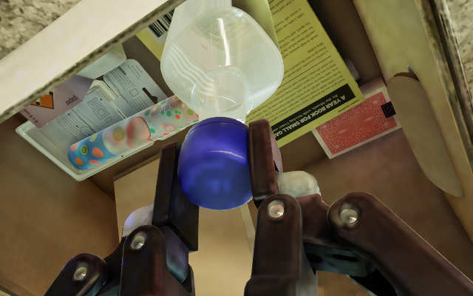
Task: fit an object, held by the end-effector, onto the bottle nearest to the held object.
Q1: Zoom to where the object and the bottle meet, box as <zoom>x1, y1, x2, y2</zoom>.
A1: <zoom>140, 10, 340, 210</zoom>
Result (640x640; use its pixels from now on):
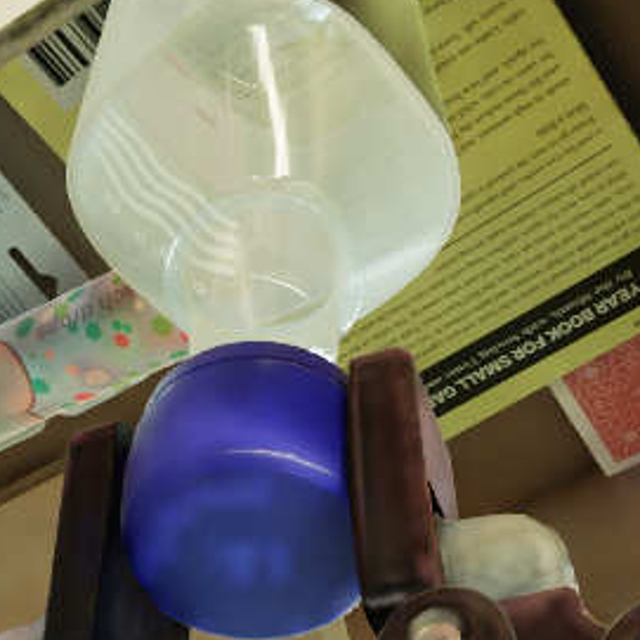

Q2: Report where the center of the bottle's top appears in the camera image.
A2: [263, 351]

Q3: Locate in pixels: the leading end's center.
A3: [259, 433]

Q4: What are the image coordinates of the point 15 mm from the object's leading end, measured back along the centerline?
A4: [255, 516]

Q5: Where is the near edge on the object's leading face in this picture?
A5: [261, 335]

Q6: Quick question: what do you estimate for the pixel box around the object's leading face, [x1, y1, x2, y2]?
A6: [142, 336, 376, 520]

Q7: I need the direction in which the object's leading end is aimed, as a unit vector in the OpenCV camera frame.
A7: [0.00, -0.63, 0.78]

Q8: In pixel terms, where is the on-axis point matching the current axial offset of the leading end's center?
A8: [261, 515]

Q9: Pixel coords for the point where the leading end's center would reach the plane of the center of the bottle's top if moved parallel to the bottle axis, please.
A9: [262, 274]

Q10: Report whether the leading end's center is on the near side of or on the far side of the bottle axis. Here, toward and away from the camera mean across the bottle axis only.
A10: Near side

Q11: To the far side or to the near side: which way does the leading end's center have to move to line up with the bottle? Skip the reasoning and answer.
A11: Far side

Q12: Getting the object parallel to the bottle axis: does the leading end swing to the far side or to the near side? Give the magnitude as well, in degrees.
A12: 1 degree to the near side
